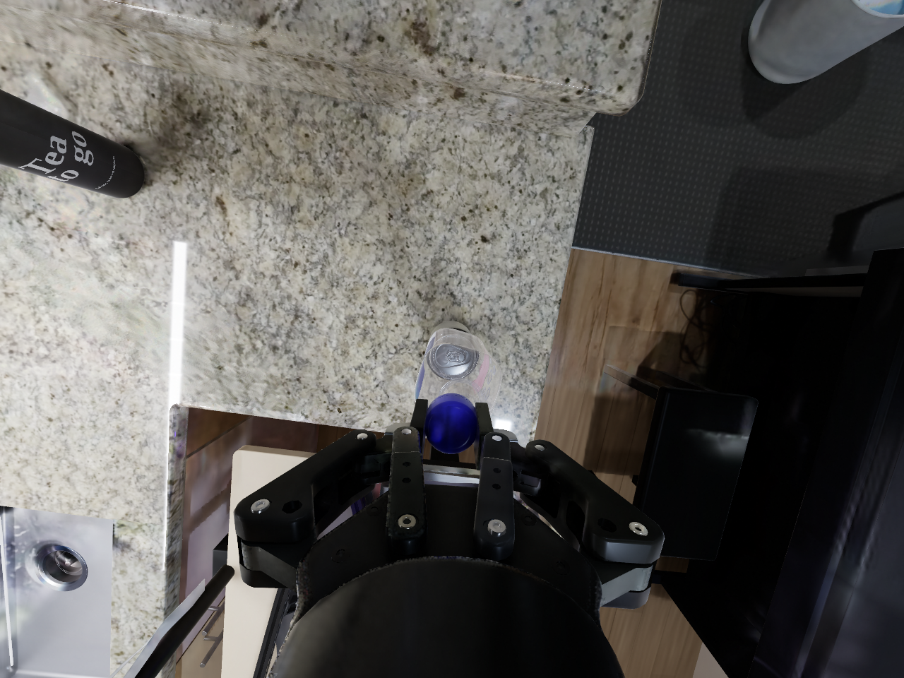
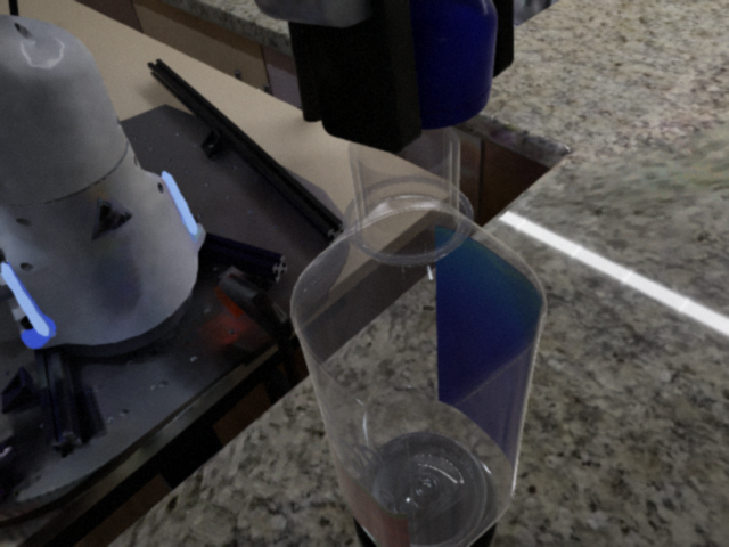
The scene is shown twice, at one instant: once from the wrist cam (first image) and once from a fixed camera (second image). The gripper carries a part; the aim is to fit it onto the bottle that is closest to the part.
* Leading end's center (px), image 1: [451, 418]
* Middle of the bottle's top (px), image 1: [462, 411]
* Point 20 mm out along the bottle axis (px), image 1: [464, 424]
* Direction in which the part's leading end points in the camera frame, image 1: [0.00, -0.08, 1.00]
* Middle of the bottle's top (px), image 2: [403, 145]
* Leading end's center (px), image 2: [419, 90]
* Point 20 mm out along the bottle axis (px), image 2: [398, 61]
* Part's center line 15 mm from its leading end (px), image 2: [422, 23]
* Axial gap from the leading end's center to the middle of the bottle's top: 10.0 mm
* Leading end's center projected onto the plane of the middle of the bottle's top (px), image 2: [420, 130]
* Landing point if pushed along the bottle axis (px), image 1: [451, 411]
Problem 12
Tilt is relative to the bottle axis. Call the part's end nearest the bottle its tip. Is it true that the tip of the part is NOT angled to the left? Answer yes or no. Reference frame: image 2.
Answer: no
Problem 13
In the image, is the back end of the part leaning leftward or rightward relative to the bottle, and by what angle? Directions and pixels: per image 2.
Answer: Rightward, 4°
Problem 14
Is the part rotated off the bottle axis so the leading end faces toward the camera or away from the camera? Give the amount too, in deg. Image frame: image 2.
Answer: Away, 1°
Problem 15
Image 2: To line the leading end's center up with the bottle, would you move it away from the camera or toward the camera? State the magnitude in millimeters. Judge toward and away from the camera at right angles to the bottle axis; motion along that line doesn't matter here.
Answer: Toward, 5.8 mm
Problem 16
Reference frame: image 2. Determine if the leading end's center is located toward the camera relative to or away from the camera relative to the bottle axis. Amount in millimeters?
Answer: Away, 5.8 mm
